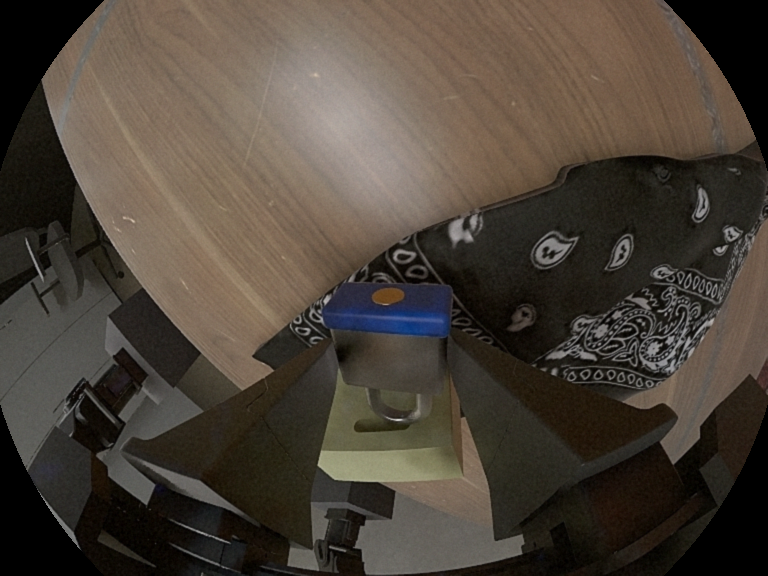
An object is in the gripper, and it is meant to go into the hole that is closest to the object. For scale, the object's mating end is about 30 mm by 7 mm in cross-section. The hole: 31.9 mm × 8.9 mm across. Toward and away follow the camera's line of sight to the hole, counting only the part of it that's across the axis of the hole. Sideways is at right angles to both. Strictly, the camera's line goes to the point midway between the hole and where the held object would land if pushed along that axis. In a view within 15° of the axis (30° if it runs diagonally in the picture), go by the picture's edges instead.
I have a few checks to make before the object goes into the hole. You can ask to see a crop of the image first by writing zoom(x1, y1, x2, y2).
zoom(240, 230, 520, 510)
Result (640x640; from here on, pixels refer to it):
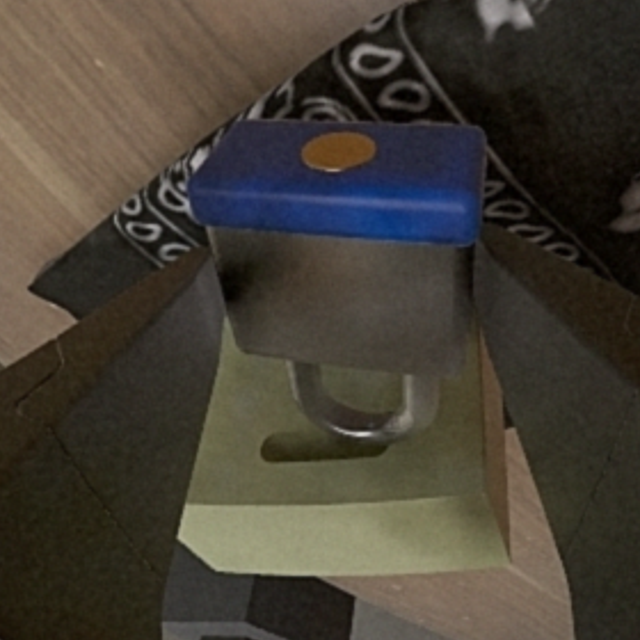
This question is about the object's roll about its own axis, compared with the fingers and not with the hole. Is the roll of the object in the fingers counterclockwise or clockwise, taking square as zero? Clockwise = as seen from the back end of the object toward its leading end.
Clockwise
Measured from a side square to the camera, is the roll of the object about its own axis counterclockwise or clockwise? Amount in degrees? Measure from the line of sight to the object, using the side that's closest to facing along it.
Clockwise, 17°
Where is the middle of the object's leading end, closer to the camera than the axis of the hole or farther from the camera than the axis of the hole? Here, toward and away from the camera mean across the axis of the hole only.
Closer
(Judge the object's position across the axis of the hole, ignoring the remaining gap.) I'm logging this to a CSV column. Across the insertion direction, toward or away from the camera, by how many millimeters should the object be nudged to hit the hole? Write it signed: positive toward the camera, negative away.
-8.7
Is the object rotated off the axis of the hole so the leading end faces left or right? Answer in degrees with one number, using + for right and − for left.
-12
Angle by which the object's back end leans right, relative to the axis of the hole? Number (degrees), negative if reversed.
12
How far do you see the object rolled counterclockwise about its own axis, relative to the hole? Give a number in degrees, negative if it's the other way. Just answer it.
-7
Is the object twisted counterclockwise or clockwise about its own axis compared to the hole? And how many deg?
Clockwise, 7°
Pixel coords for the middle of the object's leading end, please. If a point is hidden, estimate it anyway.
[367, 437]
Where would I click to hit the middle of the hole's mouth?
[323, 444]
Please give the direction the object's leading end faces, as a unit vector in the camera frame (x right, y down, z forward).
[0.10, 0.88, 0.46]
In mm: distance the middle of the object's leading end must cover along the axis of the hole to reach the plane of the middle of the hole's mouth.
5.7 mm
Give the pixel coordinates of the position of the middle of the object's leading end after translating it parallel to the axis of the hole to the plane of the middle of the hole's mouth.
[374, 450]
